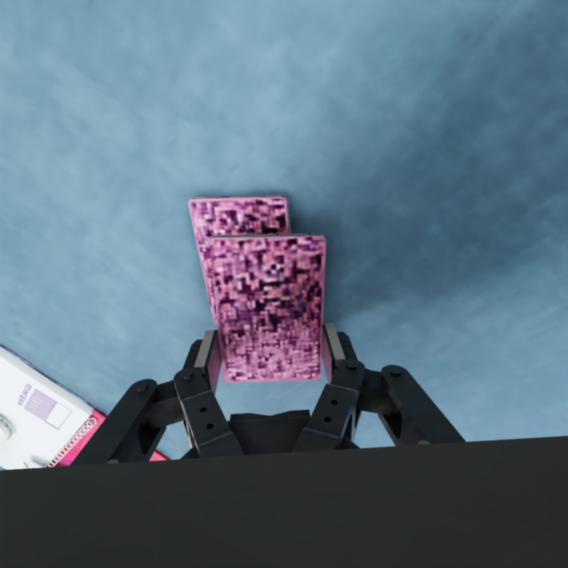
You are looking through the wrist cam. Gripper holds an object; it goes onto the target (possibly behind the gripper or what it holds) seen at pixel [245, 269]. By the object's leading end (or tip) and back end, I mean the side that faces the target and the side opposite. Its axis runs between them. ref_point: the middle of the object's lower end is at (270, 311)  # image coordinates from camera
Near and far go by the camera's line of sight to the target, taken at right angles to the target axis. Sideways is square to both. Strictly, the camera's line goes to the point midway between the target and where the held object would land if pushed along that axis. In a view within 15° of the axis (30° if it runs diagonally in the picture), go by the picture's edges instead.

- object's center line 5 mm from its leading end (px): (270, 315)
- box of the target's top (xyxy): [186, 196, 296, 330]
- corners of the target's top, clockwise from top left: (186, 198), (286, 196), (296, 330), (213, 325)
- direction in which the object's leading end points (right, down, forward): [-0.03, -0.39, 0.92]
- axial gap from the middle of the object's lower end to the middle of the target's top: 2.5 cm
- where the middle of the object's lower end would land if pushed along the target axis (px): (279, 289)
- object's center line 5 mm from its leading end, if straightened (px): (267, 315)
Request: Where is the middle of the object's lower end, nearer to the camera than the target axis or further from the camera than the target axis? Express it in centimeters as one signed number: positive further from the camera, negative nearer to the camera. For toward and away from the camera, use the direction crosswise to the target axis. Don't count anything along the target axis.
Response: 0.1
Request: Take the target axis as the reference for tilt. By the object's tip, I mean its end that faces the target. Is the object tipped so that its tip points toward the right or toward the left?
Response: Its tip points toward the left.
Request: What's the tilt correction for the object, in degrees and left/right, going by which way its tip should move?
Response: 9° right
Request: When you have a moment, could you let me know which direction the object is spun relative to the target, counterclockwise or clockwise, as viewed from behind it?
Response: Clockwise
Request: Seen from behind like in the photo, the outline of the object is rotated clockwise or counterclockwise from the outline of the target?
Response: clockwise
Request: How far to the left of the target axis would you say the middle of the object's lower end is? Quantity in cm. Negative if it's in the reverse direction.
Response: -2.5
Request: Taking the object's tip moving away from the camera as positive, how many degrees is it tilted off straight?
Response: 13°
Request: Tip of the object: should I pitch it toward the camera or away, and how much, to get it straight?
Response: Toward, 13°
